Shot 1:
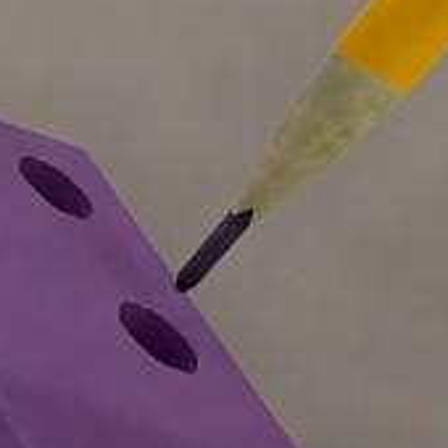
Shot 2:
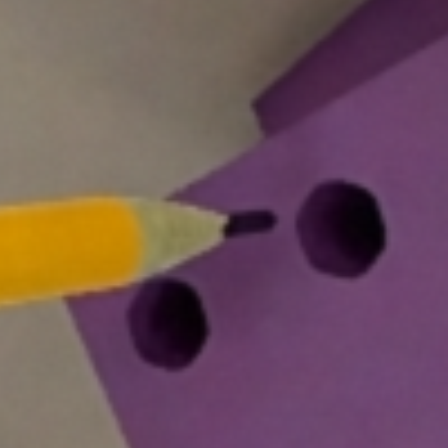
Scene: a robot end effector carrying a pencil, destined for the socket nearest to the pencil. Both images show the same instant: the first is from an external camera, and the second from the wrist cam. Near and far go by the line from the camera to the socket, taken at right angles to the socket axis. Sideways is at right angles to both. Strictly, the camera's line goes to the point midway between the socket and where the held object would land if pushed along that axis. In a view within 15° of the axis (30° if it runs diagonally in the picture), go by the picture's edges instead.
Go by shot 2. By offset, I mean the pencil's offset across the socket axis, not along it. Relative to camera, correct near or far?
Near
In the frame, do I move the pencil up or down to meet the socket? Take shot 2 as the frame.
down
